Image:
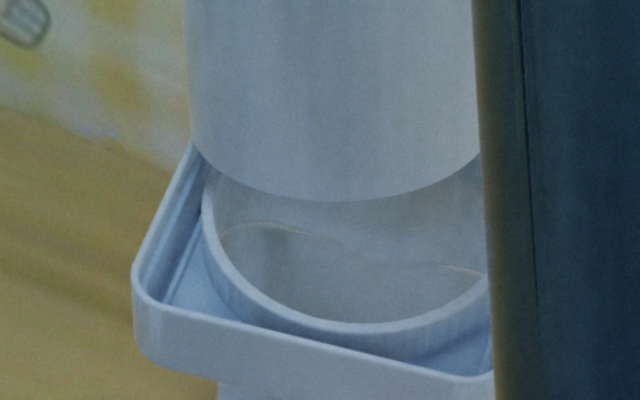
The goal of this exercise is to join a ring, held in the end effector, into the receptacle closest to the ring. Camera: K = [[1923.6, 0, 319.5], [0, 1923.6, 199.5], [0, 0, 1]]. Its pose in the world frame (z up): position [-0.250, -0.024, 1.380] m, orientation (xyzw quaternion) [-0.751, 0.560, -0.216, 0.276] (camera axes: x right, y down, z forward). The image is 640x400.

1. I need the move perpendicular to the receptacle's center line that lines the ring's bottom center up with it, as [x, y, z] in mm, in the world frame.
[-10.2, -10.4, 0.0]
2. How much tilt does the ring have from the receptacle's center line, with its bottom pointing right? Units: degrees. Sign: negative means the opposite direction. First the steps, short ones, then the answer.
Bottom at (340, 116)
30 mm back along its center line: (338, 19)
If it were straight, that would be at (343, 37)
The difference has a component of 5.7 px left
At about 3.8 px/mm, that's 5.7 / 3.8 = 1.5 mm
Its back end leans asin(1.5 / 30) = 3° that way, so its bottom points right
Answer: 3
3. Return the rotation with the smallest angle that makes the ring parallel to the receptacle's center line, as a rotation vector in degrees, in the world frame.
[6, -14, 0]
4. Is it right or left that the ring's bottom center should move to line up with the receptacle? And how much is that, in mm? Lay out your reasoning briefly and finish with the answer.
Bottom at (340, 116), receptacle at (365, 183)
Gap along the axis ≈ 13.3 mm
Pushed straight in, it lands at (339, 149)
Its miss has a component of 27.5 px left
Scale that way ≈ 3.62 px/mm
Offset = 27.5 / 3.62 = 7.6 mm
Answer: 7.6 mm right
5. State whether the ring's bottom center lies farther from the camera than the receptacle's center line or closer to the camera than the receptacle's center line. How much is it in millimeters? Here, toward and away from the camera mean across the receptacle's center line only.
12.4 mm farther
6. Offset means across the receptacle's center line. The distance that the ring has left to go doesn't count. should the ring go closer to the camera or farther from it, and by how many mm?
closer to the camera, 12.4 mm
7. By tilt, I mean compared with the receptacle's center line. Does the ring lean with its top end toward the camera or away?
away
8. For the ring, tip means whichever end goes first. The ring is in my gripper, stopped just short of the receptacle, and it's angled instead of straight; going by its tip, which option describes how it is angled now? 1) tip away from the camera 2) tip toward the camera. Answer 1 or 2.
2
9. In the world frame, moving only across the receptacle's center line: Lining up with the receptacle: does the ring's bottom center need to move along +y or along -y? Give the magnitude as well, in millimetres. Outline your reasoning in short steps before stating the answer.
Move right ≈ 7.6 mm, along [0.24, -0.97, 0.00]
Move farther from the camera ≈ -12.4 mm, along [0.97, 0.24, 0.00]
y: 7.6 × -0.97 + -12.4 × 0.24 = -10.3 mm
Answer: 10.3 mm -y
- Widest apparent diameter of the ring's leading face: 302 px
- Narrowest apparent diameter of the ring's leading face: 159 px
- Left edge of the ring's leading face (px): (190, 116)
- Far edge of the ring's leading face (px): (346, 41)
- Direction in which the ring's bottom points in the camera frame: [0.02, 0.83, 0.56]
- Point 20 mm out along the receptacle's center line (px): (368, 134)
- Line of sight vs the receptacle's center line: 42°
